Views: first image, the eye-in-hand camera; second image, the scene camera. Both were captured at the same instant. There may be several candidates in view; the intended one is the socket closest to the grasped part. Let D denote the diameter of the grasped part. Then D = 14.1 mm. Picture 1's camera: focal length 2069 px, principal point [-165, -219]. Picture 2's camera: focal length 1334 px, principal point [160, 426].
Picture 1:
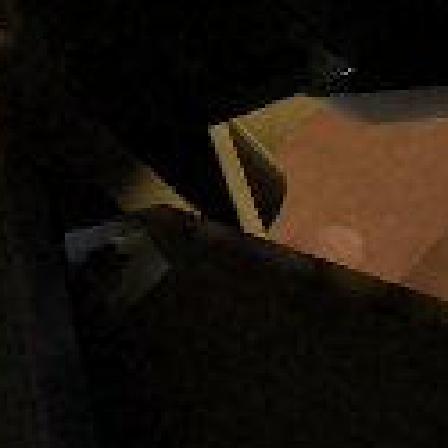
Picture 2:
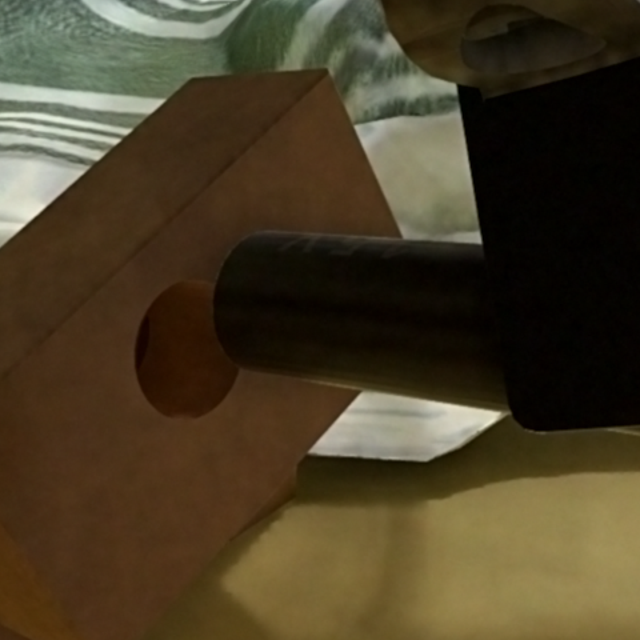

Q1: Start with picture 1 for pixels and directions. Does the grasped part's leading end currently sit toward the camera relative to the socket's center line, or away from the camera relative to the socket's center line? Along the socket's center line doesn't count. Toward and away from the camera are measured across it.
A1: toward
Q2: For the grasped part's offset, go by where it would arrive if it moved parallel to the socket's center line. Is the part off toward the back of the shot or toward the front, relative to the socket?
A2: Toward the front
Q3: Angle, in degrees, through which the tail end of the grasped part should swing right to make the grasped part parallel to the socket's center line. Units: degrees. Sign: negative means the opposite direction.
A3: +5
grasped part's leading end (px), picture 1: [238, 238]
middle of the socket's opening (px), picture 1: [292, 285]
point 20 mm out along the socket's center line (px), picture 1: [165, 124]
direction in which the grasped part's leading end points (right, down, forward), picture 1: [0.69, 0.72, 0.13]
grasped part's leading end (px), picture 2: [248, 300]
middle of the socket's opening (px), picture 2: [190, 350]
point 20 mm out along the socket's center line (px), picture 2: [322, 373]
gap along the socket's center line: 10.0 mm
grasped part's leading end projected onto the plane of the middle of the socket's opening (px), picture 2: [185, 292]
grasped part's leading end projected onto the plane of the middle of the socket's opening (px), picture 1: [302, 319]
